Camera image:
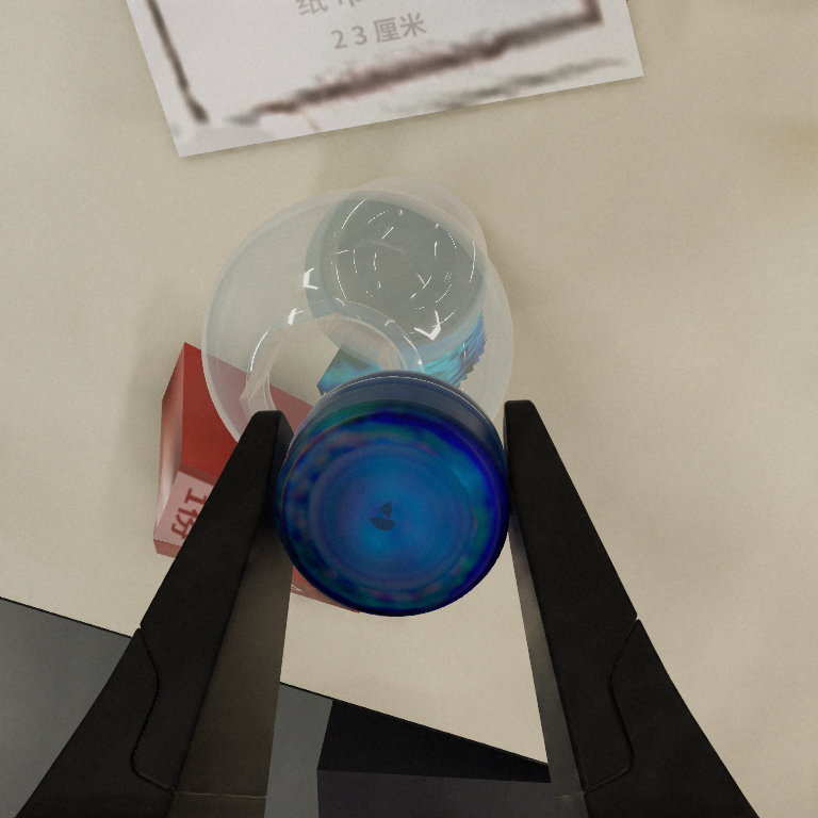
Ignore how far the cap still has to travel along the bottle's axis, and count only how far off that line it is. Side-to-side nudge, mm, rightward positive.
-14.6 mm

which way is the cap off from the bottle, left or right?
right

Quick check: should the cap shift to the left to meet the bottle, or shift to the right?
It should shift to the left.

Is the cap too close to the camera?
No.
